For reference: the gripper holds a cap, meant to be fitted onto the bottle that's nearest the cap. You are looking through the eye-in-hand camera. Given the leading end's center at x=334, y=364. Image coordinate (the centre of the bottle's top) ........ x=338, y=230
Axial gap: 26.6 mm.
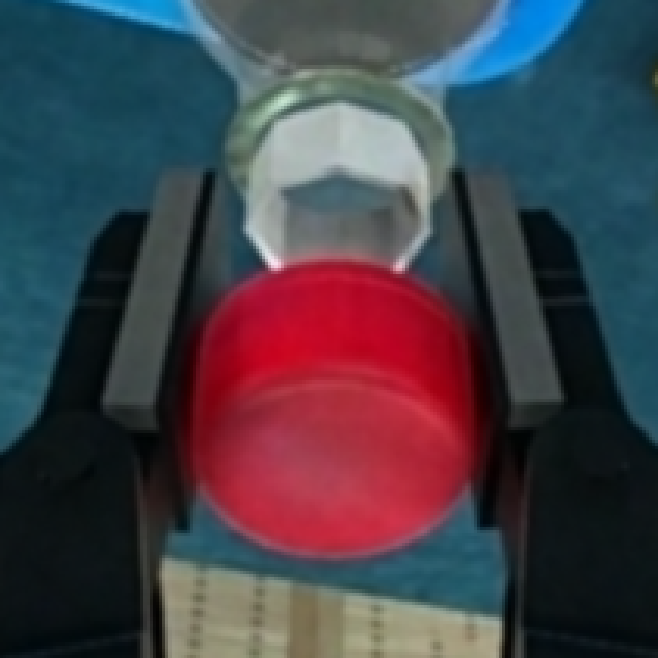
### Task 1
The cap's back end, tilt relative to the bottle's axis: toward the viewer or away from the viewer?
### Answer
toward
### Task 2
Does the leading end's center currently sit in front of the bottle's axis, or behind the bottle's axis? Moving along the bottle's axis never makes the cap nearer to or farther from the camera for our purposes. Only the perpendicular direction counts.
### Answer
in front
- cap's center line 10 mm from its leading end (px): x=334, y=429
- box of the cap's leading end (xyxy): [200, 257, 468, 458]
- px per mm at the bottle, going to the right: 7.3
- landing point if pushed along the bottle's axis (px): x=338, y=194
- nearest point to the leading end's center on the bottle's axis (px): x=334, y=399
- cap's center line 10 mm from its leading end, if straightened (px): x=332, y=442
